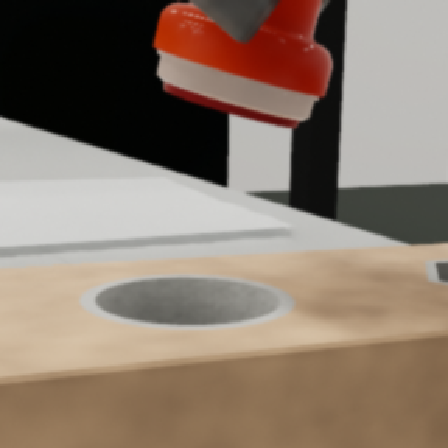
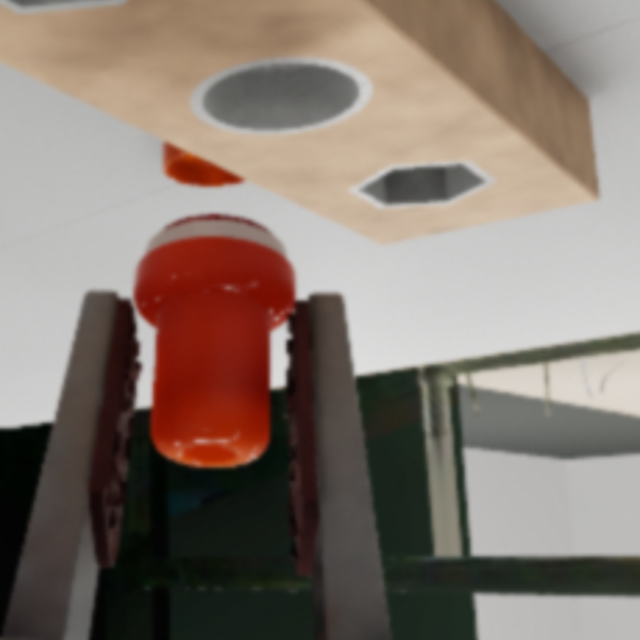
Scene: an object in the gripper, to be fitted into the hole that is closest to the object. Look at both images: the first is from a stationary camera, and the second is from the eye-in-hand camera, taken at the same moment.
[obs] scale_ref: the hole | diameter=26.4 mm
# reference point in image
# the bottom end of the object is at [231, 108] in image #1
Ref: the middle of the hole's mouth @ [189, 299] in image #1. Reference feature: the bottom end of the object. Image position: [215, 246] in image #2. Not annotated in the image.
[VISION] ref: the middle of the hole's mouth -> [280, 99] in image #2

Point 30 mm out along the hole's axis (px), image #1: [190, 86]
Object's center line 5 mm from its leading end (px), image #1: [239, 75]
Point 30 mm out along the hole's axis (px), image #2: [287, 269]
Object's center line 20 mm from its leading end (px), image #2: [212, 359]
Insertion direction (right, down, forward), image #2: [-0.01, -0.98, 0.22]
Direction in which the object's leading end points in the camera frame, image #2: [0.06, -0.90, 0.42]
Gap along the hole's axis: 27 mm
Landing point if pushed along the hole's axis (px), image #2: [211, 94]
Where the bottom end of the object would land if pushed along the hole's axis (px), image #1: [227, 282]
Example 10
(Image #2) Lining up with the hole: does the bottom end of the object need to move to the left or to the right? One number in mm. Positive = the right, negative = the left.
11
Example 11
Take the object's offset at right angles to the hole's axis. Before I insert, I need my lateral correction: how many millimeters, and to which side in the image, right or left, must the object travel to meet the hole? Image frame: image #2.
11 mm, right
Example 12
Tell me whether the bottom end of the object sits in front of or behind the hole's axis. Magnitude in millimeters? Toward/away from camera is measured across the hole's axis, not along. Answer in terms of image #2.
3 mm in front
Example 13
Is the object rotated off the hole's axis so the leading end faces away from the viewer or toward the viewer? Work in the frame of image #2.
Away
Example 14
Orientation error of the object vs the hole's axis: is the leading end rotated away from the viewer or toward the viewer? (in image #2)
Away
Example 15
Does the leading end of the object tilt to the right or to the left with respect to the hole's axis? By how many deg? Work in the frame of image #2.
2° right
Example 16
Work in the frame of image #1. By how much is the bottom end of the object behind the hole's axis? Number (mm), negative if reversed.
11
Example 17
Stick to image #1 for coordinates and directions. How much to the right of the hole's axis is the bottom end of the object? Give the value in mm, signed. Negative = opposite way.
6
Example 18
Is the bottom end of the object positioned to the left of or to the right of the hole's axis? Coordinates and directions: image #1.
Right
